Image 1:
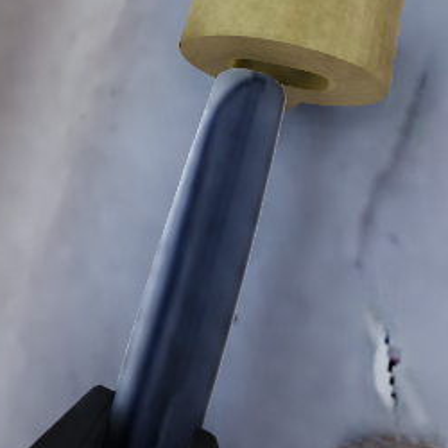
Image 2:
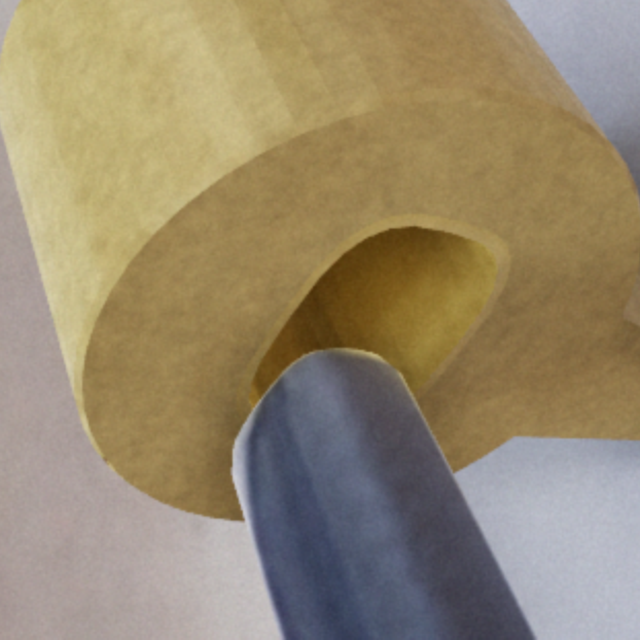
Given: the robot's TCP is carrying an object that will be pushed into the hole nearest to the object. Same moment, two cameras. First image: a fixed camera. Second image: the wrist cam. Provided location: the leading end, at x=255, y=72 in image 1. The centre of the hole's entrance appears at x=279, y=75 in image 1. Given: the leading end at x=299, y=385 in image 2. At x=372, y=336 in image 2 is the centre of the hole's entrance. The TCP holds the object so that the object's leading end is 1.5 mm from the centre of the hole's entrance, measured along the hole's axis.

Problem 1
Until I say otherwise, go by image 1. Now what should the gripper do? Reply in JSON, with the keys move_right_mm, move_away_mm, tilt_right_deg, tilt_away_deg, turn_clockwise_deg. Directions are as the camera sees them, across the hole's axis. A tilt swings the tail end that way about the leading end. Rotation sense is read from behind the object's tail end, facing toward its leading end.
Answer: {"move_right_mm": 4.0, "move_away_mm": 3.6, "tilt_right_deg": 3, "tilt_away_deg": -2, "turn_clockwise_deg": 0}
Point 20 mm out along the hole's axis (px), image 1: x=253, y=188
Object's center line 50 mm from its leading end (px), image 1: x=164, y=388
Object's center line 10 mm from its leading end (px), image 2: x=354, y=522
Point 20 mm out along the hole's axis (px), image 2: x=502, y=606
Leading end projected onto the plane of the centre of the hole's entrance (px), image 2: x=292, y=368
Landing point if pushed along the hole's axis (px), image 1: x=257, y=64
